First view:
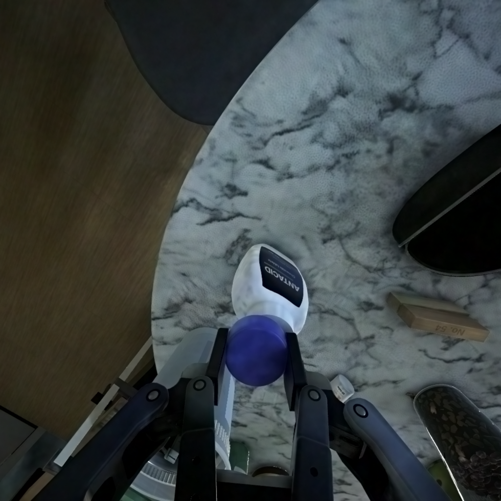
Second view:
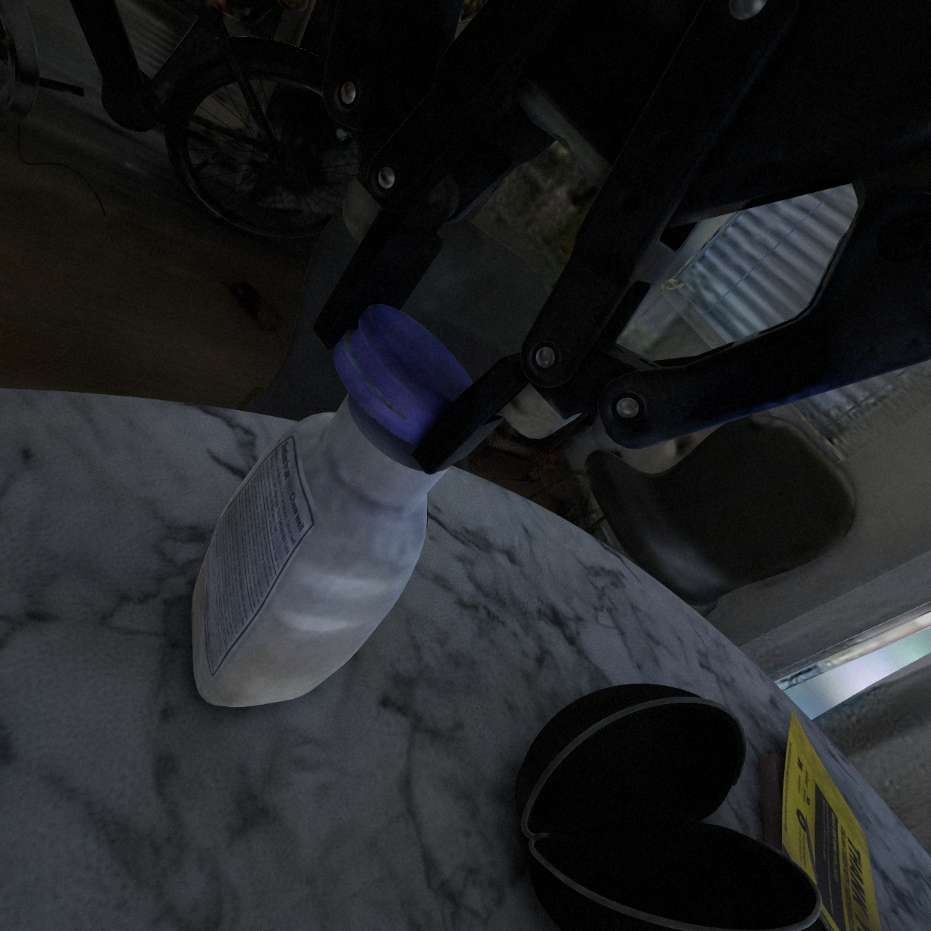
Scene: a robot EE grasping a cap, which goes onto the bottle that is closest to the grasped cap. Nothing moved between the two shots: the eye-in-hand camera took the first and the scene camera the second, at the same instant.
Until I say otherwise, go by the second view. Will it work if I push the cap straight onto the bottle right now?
Not yet. Tilt the cap's back end 7 degrees to the left and 8 degrees toward the viewer, pivoting on its leading end. Shift the cap 7.4 mm to the right and 1.1 mm toward the viewer. Then push it straight on.
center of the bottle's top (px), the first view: (267, 337)
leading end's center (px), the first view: (256, 343)
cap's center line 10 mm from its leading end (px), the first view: (256, 352)
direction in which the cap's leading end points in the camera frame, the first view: [0.04, -0.14, 0.99]
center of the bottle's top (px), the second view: (405, 422)
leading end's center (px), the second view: (392, 394)
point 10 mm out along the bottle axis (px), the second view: (424, 397)
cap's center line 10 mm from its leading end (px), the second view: (416, 368)
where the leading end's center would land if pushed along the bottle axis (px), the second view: (384, 405)
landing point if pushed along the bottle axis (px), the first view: (257, 338)
